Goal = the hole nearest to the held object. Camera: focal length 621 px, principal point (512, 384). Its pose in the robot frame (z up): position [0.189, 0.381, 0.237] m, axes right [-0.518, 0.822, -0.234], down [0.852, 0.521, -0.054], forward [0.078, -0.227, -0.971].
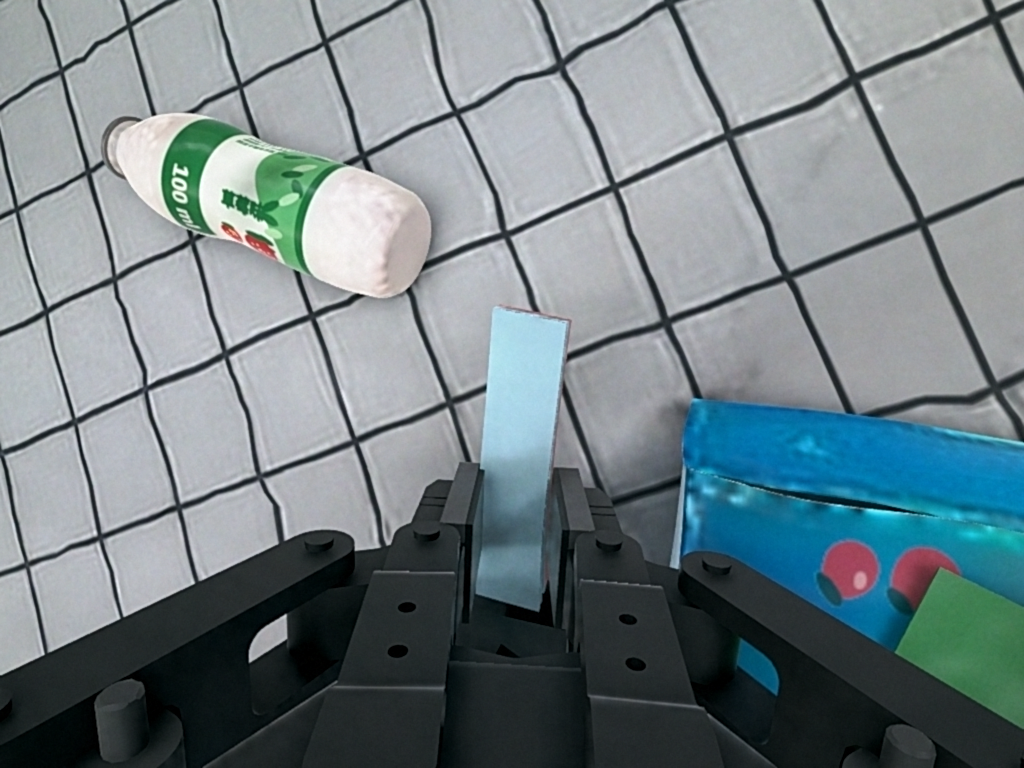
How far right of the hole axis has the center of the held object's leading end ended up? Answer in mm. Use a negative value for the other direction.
-7
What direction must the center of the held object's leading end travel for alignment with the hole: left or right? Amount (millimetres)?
Right, 7 mm
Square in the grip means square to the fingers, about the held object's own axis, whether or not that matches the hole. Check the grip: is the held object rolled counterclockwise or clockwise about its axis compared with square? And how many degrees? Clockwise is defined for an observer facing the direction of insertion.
Clockwise, 17 degrees
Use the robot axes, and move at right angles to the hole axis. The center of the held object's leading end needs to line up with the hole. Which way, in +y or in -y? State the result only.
+y
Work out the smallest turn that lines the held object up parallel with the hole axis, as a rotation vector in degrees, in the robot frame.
[5, -10, 2]
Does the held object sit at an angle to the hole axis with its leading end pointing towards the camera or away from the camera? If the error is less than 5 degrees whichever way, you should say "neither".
Away
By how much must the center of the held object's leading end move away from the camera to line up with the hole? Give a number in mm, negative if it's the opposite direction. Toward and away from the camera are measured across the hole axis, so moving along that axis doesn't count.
-4
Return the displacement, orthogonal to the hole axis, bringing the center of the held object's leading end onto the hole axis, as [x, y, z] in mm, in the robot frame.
[-2.5, 6.7, 2.1]
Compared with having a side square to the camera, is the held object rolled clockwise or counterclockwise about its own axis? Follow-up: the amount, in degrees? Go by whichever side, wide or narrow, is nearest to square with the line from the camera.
Clockwise, 15 degrees
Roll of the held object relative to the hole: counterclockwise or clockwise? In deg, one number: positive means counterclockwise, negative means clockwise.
-1
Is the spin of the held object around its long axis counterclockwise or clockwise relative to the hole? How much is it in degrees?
Clockwise, 1 degree
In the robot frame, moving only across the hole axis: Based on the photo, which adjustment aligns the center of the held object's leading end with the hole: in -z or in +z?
+z
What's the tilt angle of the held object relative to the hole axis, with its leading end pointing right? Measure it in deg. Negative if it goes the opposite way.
0
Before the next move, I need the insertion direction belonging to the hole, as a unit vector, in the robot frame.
[0.88, 0.40, -0.25]
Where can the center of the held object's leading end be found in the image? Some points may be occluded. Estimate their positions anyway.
(514, 582)
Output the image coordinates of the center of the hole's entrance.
(537, 604)
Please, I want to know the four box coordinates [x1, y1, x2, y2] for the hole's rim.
[492, 581, 579, 630]
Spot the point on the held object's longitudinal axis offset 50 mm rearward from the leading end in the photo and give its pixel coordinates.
(525, 417)
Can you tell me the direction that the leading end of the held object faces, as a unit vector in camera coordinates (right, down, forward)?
[-0.05, 0.91, 0.41]
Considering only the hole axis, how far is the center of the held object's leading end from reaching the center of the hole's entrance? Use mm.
4 mm
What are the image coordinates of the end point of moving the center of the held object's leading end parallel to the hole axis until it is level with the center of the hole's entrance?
(513, 594)
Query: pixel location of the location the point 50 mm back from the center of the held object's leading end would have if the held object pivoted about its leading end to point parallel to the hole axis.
(528, 402)
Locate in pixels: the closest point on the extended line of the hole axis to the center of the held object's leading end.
(538, 592)
